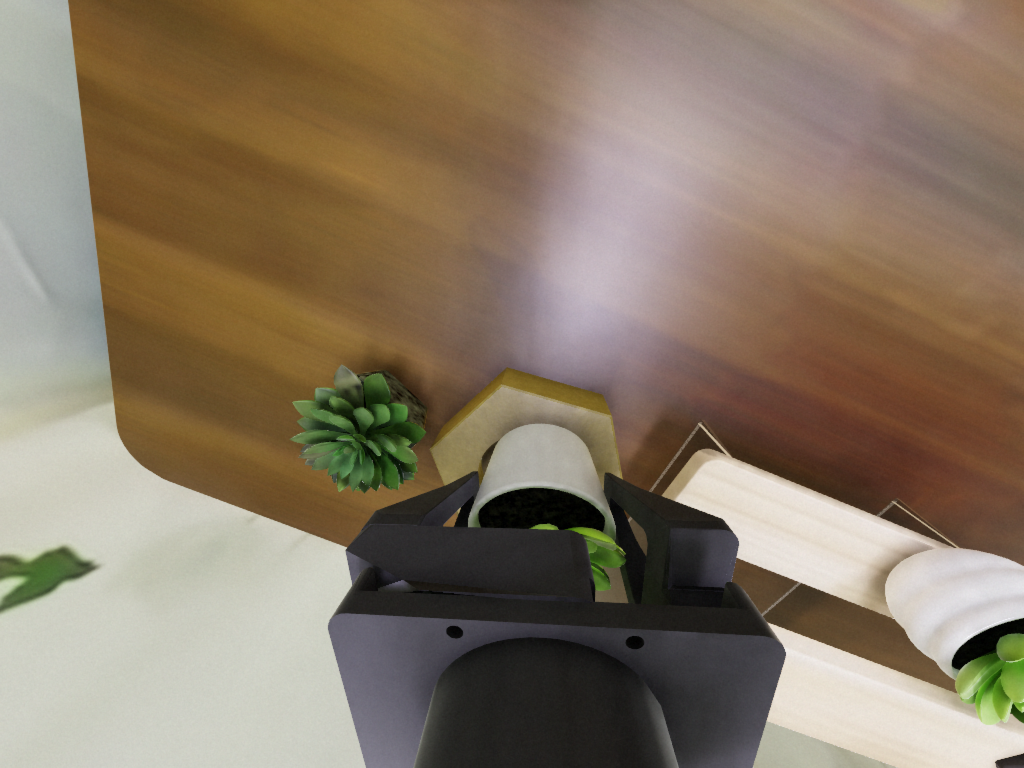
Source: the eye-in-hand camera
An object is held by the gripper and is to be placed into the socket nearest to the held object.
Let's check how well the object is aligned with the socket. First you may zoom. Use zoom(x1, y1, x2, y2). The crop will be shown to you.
zoom(420, 290, 690, 560)
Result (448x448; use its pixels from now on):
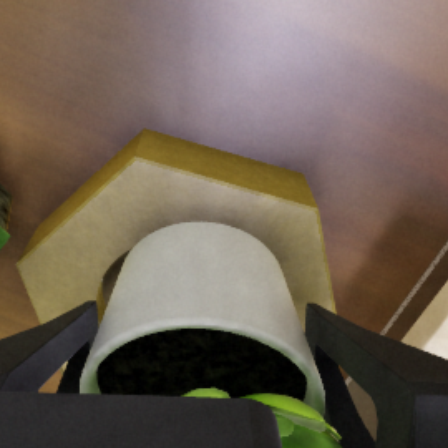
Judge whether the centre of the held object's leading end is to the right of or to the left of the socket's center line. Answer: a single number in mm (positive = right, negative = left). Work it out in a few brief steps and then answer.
Leading end at (200, 283), socket at (180, 311)
Gap along the axis ≈ 5.3 mm
Pushed straight in, it lands at (200, 275)
Its miss has a component of 18.8 px right
Scale that way ≈ 2.6 px/mm
Offset = 18.8 / 2.6 = 7.2 mm
Answer: 7.2
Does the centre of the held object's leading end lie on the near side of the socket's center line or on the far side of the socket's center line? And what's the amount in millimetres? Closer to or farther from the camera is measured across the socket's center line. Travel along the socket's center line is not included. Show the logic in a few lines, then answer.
Leading end at (200, 283), socket at (180, 311)
Gap along the axis ≈ 5.3 mm
Pushed straight in, it lands at (200, 275)
Its miss has a component of 37.6 px to the near side
Scale that way ≈ 2.14 px/mm
Offset = 37.6 / 2.14 = 17.6 mm
Answer: near side, 17.6 mm
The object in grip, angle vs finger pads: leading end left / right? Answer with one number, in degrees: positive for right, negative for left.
1
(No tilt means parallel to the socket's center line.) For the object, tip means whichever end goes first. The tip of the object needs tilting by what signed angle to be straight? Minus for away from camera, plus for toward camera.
-8°
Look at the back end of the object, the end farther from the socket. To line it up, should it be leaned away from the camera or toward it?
Toward it
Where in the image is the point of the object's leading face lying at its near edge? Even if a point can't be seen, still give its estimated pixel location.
(204, 219)
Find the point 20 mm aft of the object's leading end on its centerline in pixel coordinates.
(200, 325)
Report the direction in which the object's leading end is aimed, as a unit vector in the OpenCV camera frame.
[0.09, -0.49, 0.87]
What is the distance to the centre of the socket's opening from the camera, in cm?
21.5 cm
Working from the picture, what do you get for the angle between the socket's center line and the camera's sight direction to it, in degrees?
39°
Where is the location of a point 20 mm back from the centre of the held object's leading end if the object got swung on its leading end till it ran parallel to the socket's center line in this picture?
(200, 319)
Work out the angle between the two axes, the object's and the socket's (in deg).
8°
